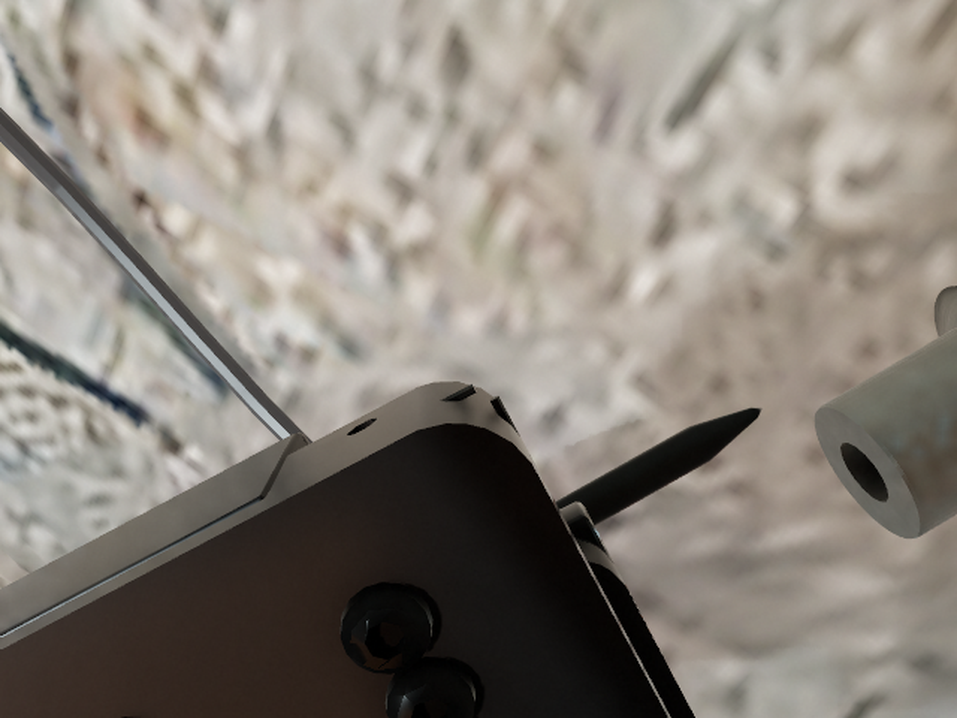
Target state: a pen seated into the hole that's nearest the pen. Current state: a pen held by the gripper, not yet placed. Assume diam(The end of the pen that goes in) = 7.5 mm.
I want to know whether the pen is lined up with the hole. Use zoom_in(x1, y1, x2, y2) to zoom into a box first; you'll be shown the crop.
zoom_in(560, 240, 950, 630)
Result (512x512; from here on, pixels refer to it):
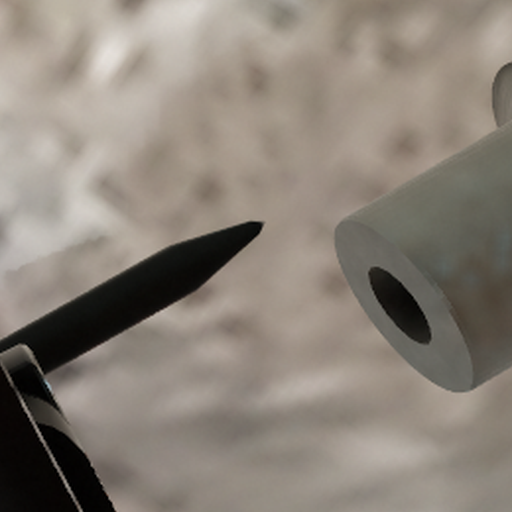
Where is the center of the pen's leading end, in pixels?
(266, 221)
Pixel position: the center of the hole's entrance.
(399, 305)
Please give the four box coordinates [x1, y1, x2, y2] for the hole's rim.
[368, 266, 431, 344]
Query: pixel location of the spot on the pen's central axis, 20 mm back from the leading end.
(145, 288)
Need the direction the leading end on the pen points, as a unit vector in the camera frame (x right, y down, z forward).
[0.87, -0.48, 0.03]
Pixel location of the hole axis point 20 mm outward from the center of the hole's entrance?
(274, 378)
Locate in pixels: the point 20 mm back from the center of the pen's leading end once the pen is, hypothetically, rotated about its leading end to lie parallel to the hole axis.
(146, 290)
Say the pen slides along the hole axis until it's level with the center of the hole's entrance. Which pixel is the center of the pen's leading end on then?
(313, 193)
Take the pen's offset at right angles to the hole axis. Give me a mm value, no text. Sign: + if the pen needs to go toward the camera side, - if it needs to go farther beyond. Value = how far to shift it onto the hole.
2
